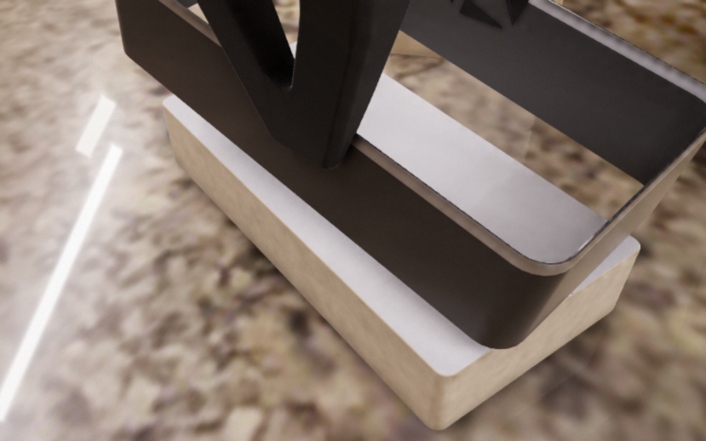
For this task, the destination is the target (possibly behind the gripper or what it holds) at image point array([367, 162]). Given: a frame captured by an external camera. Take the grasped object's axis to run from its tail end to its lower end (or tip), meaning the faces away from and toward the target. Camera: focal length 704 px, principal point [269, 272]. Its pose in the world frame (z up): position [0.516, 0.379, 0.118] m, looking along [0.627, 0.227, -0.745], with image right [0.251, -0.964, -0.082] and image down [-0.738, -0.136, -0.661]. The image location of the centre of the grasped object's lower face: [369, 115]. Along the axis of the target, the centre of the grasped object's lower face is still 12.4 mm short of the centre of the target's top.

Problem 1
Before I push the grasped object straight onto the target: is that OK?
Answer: No. Swing the grasped object's tail end 7 degrees left and 7 degrees to the far side, pivoting on its lower end. Roll it 9 degrees clockwise, as seen from its tail end. Then push it straight on.

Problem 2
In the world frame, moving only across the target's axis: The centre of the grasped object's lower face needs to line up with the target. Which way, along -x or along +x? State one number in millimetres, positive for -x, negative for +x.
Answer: 0.0

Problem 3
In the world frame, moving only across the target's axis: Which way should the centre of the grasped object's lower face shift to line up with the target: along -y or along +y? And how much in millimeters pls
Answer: 0.2 mm +y

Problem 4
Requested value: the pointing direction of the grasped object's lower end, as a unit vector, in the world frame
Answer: [0.09, 0.13, -0.99]

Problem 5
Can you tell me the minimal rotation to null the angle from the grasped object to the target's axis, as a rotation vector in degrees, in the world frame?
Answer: [-8, 5, 0]

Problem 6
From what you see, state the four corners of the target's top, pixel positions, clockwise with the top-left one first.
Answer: [156, 100], [321, 29], [650, 246], [444, 385]

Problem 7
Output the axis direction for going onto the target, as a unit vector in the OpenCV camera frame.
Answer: [0.08, 0.66, 0.75]

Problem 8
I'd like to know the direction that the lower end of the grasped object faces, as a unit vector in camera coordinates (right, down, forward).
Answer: [-0.03, 0.56, 0.83]

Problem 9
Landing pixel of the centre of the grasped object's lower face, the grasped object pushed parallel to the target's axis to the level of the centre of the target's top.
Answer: [368, 162]

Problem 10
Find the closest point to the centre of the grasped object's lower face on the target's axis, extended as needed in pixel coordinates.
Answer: [368, 115]
